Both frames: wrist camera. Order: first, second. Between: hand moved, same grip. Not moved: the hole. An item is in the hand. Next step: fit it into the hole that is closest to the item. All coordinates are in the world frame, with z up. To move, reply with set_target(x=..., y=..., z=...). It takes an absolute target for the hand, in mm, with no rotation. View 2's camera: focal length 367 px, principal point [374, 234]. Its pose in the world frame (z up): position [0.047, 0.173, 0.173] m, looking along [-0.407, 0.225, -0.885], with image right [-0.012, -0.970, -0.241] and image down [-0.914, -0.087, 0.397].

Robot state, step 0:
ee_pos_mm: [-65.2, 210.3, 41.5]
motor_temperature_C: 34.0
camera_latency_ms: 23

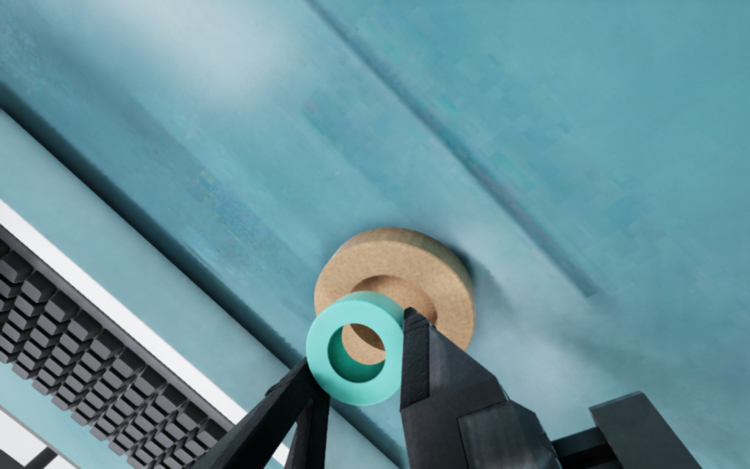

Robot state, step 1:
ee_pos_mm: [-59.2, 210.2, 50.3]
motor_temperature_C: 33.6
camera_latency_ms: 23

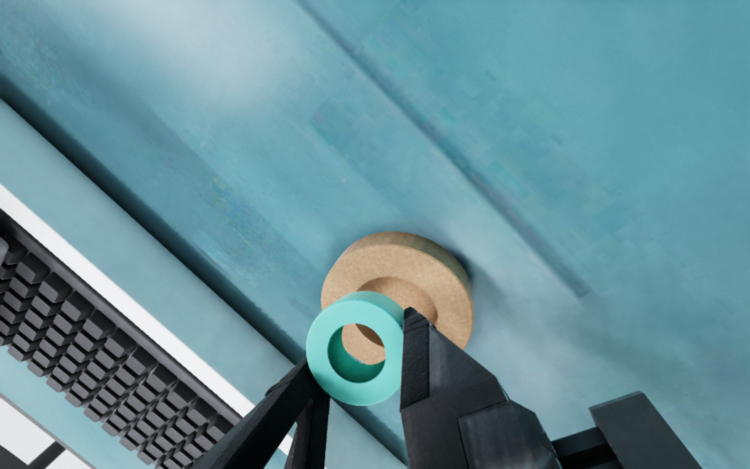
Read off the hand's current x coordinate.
-59.2

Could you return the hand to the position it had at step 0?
set_target(x=-65.2, y=210.3, z=41.5)

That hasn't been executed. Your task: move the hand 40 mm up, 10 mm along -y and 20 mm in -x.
set_target(x=-79.2, y=200.2, z=90.3)
